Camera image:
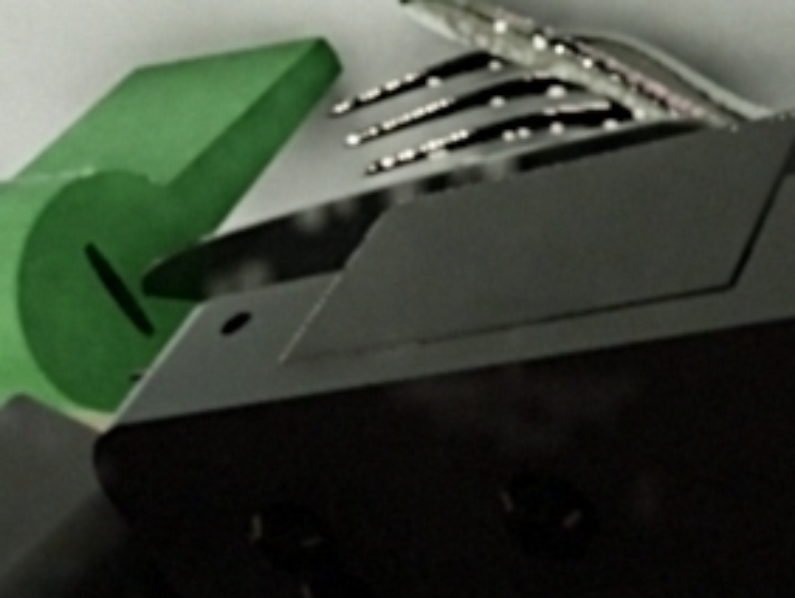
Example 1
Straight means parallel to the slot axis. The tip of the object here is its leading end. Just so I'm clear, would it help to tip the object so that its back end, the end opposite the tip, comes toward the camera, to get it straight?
Yes

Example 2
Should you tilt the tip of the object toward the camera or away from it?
away

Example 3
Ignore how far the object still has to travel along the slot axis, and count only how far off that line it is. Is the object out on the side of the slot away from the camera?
Yes

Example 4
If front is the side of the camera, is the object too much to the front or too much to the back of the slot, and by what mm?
Too much to the back, 1.9 mm.

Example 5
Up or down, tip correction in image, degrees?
Up 7°
